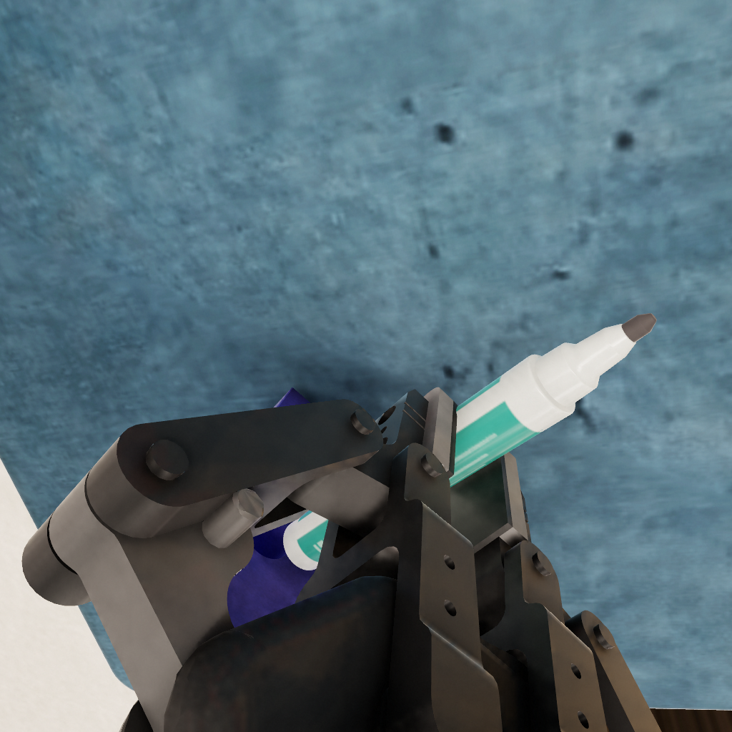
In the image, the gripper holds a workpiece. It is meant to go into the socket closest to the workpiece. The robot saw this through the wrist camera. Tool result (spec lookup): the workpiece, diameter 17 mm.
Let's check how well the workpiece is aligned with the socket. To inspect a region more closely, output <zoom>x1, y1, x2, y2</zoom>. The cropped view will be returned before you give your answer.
<zoom>180, 470, 380, 670</zoom>
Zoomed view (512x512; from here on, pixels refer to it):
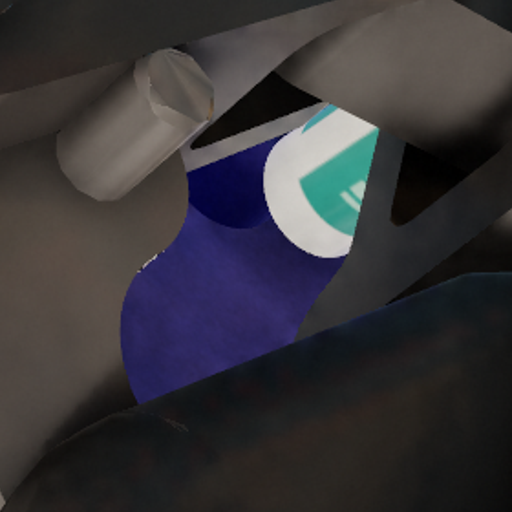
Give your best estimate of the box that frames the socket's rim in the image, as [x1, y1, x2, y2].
[166, 106, 281, 228]
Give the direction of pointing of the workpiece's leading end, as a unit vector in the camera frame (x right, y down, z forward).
[-0.63, 0.54, 0.57]
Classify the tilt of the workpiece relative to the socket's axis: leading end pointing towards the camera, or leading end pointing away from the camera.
Away
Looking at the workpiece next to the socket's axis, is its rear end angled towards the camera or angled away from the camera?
Towards
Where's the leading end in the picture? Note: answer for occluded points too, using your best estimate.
(316, 194)
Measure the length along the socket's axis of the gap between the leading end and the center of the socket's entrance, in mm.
12
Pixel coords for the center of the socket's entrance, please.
(225, 166)
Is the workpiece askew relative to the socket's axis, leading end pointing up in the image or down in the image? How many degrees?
5° up
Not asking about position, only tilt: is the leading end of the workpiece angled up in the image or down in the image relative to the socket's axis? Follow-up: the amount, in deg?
5° up
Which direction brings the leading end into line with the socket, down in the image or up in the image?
Up
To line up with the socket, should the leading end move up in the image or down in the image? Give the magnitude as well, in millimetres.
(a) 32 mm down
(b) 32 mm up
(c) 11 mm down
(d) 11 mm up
d
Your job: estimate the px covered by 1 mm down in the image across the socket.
7.4
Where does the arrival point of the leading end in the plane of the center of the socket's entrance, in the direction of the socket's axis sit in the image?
(265, 238)
